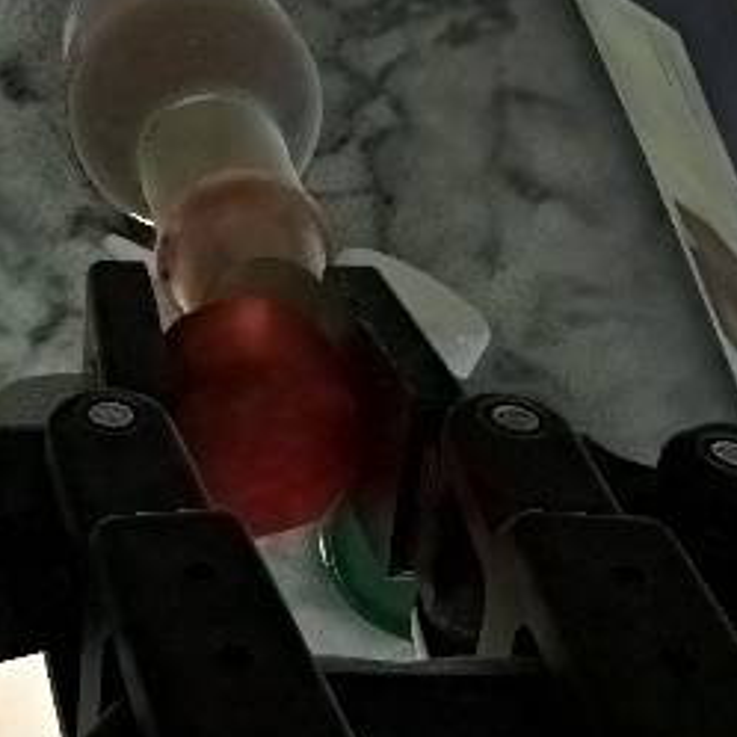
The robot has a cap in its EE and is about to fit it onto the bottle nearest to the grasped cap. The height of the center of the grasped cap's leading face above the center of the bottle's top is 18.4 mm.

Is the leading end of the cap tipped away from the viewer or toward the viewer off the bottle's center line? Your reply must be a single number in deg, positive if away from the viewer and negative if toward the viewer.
-4

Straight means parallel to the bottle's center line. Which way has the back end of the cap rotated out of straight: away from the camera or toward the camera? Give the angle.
Away from the camera, 4°

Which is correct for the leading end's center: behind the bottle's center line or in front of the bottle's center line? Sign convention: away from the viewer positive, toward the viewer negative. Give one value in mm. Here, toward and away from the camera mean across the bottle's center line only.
-2.3

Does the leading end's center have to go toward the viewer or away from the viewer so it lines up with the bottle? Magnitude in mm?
2.3 mm away

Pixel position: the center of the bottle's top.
(264, 318)

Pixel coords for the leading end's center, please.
(237, 384)

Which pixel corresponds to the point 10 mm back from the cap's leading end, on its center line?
(251, 432)

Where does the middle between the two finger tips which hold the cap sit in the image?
(223, 332)

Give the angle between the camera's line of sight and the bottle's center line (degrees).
29

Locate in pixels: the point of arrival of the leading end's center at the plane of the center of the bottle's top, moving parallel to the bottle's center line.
(219, 315)
